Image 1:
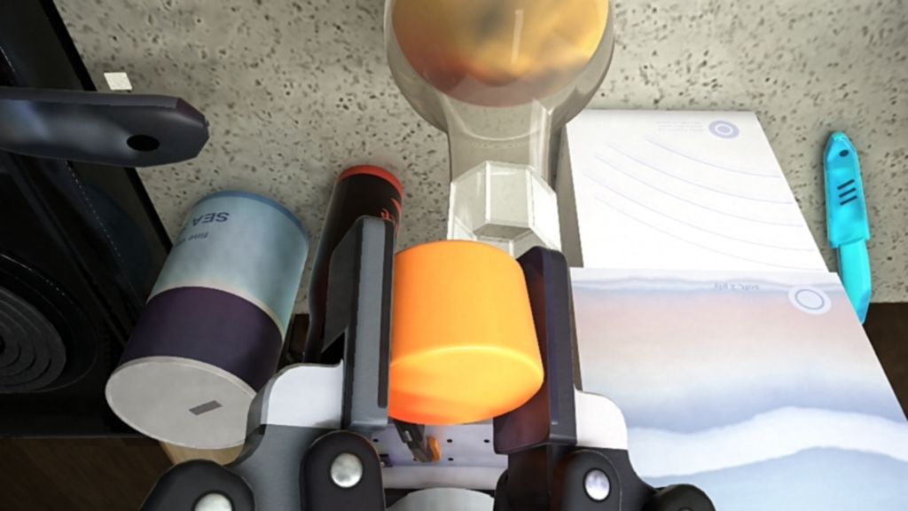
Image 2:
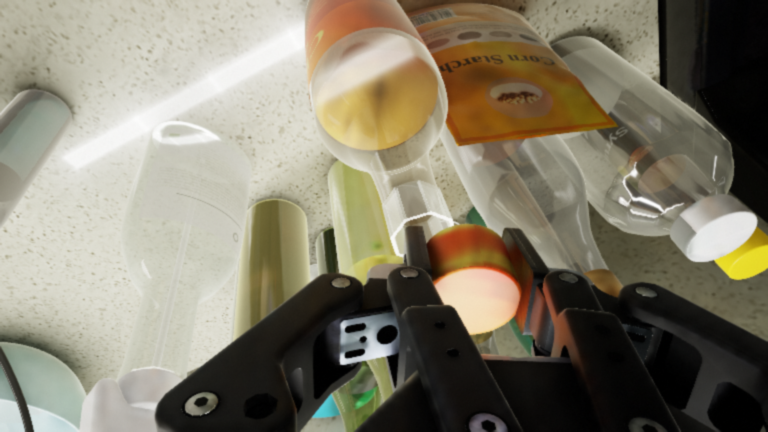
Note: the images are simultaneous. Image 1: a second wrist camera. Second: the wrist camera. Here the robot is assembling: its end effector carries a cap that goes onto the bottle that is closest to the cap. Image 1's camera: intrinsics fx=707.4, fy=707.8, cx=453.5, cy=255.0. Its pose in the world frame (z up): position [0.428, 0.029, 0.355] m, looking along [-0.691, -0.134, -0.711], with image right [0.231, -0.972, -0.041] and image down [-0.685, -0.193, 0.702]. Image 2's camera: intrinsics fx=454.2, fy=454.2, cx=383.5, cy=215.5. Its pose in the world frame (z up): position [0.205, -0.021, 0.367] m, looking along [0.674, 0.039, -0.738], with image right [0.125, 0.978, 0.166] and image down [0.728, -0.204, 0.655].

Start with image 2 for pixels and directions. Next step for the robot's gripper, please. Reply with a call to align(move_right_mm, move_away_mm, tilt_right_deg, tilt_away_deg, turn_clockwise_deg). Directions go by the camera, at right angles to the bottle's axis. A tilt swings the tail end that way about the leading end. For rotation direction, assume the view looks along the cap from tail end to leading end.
align(-11.2, -4.6, 8, 10, 0)

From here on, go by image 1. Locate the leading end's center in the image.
(445, 284)

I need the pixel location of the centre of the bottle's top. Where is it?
(500, 262)

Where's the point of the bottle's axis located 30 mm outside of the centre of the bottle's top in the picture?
(501, 380)

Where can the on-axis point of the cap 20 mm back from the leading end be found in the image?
(455, 378)

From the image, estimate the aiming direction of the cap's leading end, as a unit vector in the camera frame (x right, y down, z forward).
[-0.09, -0.81, 0.58]

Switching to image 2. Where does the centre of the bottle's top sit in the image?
(423, 237)

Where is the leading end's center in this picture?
(463, 256)

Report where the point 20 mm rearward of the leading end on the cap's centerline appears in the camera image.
(471, 297)

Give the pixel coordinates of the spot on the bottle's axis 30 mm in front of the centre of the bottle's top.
(445, 301)

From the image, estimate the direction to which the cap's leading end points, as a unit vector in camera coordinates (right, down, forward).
[0.02, -0.58, 0.82]

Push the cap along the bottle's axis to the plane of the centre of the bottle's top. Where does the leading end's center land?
(454, 235)

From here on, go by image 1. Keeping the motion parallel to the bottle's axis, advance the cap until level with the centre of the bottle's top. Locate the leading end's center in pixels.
(448, 244)
